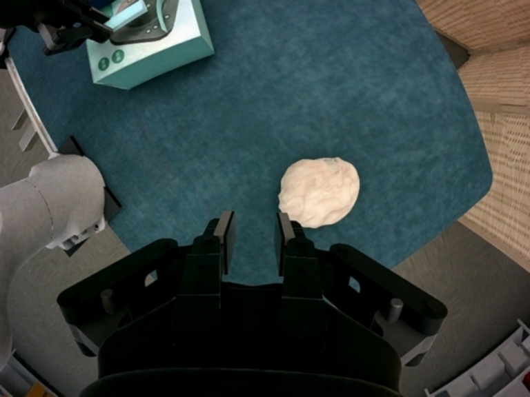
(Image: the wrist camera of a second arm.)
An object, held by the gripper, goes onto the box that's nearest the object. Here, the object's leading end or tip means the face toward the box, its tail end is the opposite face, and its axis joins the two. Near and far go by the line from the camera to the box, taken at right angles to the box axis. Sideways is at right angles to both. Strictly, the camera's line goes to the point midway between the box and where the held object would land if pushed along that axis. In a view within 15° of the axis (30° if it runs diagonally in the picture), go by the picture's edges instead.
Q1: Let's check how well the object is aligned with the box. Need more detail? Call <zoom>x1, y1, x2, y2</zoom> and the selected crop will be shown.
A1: <zoom>10, 0, 260, 250</zoom>
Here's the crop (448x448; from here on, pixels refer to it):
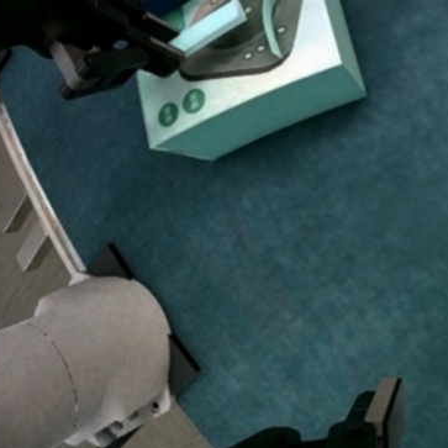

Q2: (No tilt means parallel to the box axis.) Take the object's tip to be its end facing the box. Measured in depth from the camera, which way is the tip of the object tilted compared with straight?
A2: Toward the camera

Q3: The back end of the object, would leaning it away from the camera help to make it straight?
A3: No

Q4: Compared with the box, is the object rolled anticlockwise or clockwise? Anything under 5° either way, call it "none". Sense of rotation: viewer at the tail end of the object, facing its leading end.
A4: Anticlockwise

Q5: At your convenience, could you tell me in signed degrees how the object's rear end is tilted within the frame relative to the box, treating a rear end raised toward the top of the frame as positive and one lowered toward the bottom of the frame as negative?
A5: +7°

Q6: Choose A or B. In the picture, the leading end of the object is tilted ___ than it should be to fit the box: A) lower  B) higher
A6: A
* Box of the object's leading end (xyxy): [149, 3, 246, 81]

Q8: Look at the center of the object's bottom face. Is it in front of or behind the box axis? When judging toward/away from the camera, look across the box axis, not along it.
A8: Behind

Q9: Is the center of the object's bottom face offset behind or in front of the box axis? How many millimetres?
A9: Behind, 5 mm
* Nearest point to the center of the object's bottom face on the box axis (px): x=208, y=32
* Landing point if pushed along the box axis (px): x=210, y=50
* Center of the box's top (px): x=223, y=42
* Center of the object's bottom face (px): x=195, y=41
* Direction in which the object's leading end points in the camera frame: [0.06, -0.09, 0.99]
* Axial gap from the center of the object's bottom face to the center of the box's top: 24 mm

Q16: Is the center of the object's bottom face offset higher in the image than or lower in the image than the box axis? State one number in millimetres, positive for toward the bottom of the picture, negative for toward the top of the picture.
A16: 10

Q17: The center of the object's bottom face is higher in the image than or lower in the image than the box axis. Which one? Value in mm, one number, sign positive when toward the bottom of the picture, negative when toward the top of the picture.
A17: 10
